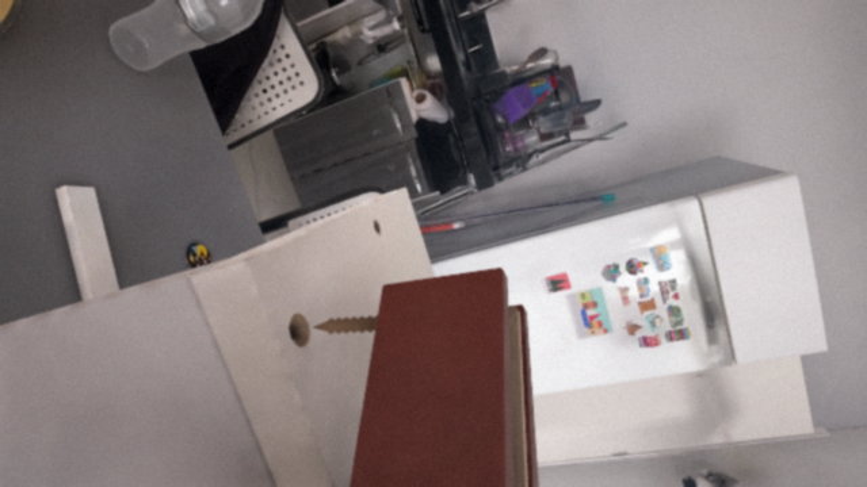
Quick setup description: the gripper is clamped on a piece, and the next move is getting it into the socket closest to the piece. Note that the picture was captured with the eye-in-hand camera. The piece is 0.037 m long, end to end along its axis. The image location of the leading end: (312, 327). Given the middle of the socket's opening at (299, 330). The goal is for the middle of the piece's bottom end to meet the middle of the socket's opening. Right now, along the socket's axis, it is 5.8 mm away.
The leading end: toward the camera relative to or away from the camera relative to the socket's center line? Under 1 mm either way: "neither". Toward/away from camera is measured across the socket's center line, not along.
toward
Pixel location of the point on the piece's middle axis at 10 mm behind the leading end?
(353, 324)
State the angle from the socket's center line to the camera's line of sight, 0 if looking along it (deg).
55°
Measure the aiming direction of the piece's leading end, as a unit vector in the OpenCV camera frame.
[-0.94, 0.10, 0.32]
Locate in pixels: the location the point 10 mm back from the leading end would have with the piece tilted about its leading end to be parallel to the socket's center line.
(353, 318)
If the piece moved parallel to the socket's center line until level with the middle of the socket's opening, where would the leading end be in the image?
(289, 332)
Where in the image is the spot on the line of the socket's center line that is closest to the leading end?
(321, 325)
